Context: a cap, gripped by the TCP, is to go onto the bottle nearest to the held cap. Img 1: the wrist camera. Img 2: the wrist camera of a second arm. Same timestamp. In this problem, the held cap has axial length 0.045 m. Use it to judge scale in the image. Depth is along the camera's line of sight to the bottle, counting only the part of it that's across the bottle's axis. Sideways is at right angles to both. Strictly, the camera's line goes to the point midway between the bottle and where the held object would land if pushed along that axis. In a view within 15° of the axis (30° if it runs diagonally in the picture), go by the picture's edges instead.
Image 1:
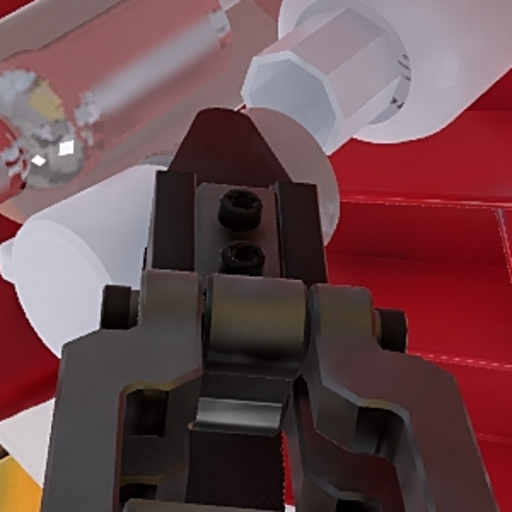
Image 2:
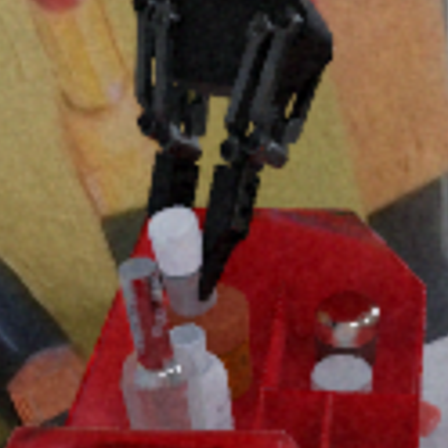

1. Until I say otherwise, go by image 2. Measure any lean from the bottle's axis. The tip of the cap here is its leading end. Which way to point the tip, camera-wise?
Toward the camera.
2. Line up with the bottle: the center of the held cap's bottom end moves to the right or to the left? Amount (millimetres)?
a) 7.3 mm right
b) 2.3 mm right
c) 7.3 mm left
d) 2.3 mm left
c
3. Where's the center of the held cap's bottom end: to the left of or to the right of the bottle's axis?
right
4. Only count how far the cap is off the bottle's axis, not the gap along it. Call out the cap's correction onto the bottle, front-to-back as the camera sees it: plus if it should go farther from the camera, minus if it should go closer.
-4.7 mm
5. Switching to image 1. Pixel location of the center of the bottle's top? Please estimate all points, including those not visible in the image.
(291, 106)
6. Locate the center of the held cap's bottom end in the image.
(279, 181)
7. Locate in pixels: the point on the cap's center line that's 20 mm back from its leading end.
(190, 229)
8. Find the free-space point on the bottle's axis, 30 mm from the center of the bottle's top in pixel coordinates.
(181, 189)
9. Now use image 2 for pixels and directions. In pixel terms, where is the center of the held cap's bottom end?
(194, 301)
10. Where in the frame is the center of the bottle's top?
(185, 335)
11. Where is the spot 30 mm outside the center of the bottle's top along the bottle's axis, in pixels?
(177, 283)
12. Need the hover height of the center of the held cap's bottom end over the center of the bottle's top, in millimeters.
15.6
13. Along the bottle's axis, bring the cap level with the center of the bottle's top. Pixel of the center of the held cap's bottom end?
(198, 328)
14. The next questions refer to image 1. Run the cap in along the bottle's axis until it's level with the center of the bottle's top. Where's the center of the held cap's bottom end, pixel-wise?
(332, 137)
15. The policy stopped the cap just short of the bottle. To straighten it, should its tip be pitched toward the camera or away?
Its tip should be pitched away from the camera.
